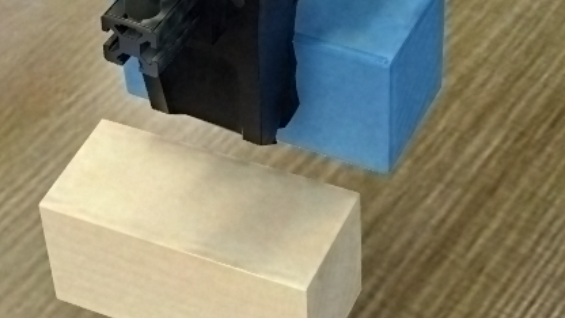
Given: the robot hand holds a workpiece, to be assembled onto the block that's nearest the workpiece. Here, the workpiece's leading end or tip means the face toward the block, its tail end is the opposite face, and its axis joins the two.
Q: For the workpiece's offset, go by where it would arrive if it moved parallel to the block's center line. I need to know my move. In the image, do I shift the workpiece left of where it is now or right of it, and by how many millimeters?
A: Left of it, 19 mm
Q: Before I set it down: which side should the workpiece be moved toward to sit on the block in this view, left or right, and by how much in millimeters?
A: Left, 19 millimeters
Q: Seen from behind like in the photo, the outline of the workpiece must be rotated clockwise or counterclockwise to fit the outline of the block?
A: counterclockwise
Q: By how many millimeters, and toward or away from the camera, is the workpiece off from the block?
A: 13 mm away from the camera.
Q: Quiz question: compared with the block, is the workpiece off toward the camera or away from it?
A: Away from it
